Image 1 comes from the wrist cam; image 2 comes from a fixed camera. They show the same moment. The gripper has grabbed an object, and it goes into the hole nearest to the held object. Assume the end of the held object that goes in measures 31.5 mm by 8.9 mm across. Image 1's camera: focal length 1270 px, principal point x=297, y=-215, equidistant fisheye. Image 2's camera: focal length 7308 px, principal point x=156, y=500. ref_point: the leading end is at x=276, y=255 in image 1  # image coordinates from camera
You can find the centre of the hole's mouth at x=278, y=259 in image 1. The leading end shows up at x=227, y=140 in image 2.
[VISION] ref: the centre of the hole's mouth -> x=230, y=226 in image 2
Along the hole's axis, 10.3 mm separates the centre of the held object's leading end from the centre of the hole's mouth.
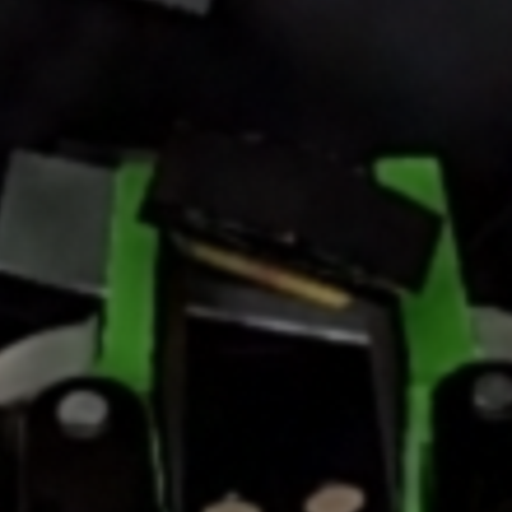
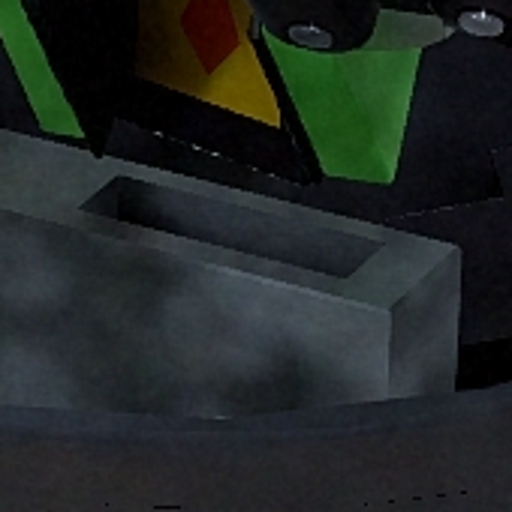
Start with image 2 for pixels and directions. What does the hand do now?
Twist the object 10 degrees counterclockwise, as seen from its rear end. Move the object 0.6 mm right. Then push it straight in.
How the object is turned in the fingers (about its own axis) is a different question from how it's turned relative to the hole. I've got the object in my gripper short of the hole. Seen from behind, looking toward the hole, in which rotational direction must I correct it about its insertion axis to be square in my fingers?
Counter-clockwise
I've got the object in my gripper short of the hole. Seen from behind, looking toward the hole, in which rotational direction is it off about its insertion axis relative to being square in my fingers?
Clockwise
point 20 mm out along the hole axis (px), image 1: x=282, y=248
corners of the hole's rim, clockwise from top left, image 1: x=170, y=205, x=397, y=244, x=387, y=311, x=157, y=271
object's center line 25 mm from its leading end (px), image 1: x=284, y=238
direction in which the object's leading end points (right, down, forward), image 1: [-0.05, 0.44, 0.90]
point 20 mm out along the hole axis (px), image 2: x=235, y=57
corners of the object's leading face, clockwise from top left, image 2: x=107, y=117, x=153, y=92, x=349, y=163, x=304, y=189
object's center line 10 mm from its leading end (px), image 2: x=231, y=55
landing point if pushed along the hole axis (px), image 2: x=225, y=226
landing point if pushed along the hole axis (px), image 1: x=274, y=261
